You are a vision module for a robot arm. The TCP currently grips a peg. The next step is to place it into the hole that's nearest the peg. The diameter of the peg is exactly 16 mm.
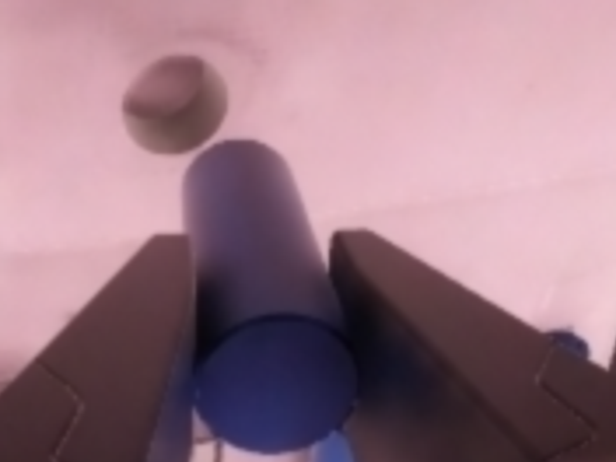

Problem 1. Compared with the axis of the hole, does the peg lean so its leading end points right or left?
right
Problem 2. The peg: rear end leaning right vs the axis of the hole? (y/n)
no
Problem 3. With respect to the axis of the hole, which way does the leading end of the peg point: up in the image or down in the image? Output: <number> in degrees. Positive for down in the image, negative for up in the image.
8.5
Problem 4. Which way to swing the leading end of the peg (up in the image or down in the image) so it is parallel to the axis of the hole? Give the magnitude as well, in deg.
8.5° up
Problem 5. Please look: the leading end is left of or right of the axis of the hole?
right
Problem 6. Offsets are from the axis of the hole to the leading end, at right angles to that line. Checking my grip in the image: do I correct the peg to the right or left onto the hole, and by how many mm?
Left, 2 mm
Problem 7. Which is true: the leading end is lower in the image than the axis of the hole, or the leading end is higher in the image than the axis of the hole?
lower
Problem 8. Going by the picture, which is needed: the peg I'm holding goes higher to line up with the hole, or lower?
higher
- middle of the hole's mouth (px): (176, 106)
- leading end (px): (238, 192)
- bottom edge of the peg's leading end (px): (236, 244)
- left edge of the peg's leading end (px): (180, 194)
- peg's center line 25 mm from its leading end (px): (254, 272)
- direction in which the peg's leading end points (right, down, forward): [0.01, -0.25, 0.97]
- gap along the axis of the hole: 24 mm
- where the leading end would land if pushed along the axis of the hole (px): (190, 117)
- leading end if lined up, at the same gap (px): (222, 179)
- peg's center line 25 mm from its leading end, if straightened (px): (304, 294)
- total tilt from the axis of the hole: 16.6°
